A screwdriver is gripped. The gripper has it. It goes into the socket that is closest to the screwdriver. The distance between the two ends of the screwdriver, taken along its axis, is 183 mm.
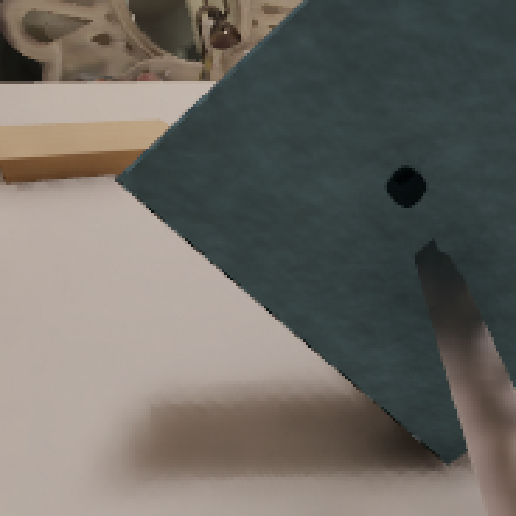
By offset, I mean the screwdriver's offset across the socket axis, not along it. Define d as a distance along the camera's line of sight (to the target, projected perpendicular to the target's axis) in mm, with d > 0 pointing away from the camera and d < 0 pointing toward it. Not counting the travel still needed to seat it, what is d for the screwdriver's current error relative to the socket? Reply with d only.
5
